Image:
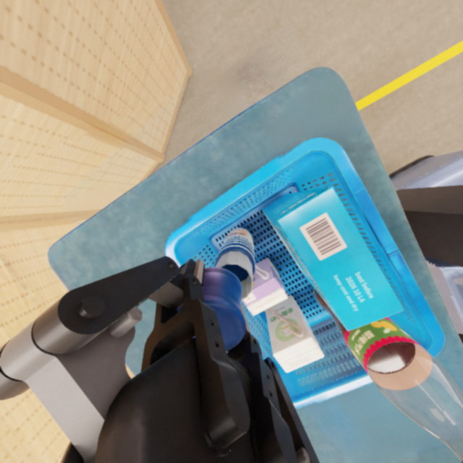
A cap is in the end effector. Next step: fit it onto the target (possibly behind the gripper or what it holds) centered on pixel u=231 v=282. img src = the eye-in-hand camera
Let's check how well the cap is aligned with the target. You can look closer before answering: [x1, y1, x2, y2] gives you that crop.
[160, 230, 270, 340]
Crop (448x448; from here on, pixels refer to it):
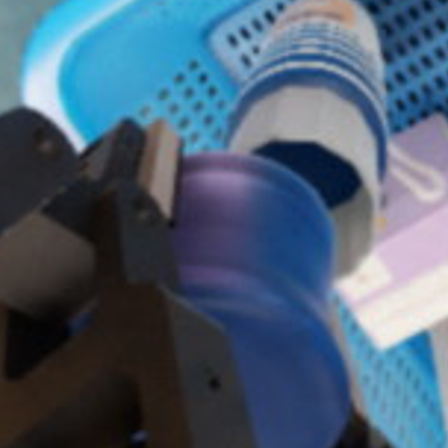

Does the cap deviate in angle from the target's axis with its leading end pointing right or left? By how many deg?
Left, 6°

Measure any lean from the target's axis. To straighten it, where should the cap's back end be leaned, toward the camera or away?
It should be leaned toward the camera.

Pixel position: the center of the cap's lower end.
(225, 244)

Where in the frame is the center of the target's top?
(292, 215)

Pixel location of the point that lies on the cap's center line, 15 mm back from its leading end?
(215, 298)

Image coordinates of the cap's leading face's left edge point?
(117, 221)

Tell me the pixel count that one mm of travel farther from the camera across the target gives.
3.9

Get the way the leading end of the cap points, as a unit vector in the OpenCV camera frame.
[0.03, -0.37, 0.93]

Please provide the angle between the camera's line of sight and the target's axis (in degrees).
29°

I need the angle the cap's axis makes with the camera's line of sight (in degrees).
42°

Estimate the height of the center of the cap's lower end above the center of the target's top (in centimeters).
1.39 cm

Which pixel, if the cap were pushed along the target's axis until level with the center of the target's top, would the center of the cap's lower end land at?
(237, 211)

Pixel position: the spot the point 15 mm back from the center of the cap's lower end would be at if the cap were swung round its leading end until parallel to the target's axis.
(210, 286)
